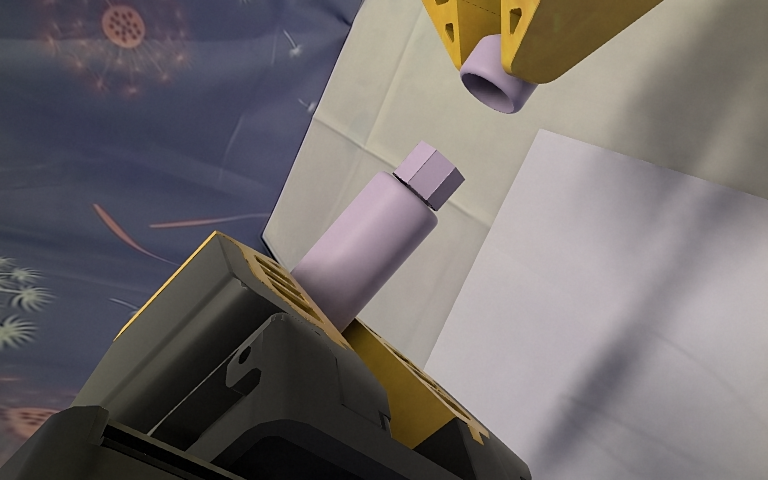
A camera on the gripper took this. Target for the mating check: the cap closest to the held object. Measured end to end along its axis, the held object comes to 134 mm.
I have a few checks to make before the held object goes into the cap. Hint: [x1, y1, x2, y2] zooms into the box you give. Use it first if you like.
[200, 0, 650, 450]
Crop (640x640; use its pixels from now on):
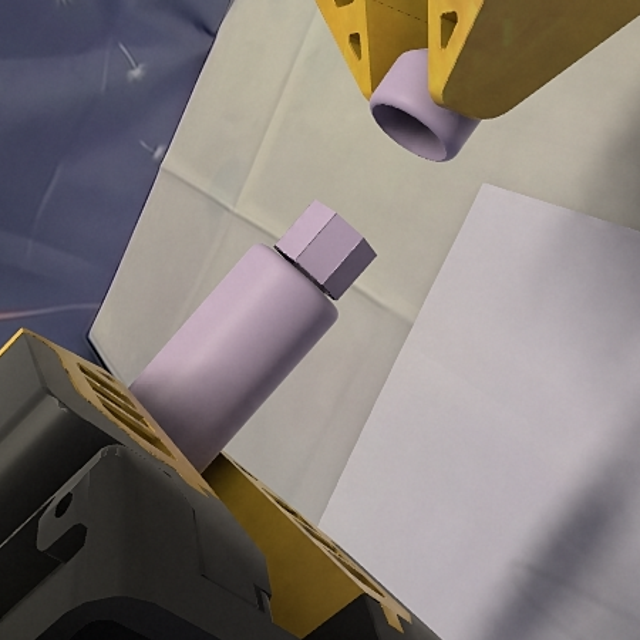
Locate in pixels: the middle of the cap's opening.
(409, 132)
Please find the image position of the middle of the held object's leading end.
(343, 228)
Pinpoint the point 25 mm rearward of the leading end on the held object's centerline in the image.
(257, 326)
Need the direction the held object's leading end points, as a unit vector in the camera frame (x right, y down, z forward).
[0.66, -0.75, -0.04]
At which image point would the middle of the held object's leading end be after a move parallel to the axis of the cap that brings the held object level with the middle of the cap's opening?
(423, 115)
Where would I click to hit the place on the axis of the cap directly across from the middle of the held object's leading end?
(336, 236)
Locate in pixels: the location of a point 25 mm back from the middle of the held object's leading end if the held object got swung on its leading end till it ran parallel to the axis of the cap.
(268, 335)
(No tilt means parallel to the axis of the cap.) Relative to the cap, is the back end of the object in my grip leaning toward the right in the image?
No
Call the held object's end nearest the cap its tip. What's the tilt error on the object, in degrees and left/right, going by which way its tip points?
6° right
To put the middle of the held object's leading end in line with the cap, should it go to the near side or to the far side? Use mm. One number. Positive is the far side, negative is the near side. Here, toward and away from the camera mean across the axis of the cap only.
12.2
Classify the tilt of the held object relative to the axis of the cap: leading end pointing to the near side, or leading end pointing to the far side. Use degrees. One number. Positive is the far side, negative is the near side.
-1
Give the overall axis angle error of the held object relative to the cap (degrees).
6
